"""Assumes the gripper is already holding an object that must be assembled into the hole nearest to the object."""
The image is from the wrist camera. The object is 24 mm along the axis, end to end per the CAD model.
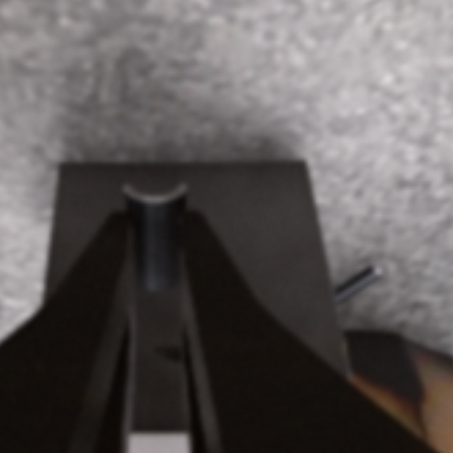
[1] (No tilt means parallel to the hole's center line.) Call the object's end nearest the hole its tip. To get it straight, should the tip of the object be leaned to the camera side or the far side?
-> Lean it 4° to the camera side.
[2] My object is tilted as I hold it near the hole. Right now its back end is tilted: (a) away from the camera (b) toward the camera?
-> b
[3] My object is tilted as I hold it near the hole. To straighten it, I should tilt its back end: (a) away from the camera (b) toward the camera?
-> a
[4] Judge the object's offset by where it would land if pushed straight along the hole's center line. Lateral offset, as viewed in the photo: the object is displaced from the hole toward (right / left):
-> Left
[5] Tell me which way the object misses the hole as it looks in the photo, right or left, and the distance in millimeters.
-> Left, 4 millimeters
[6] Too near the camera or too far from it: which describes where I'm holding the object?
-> Too far from it.
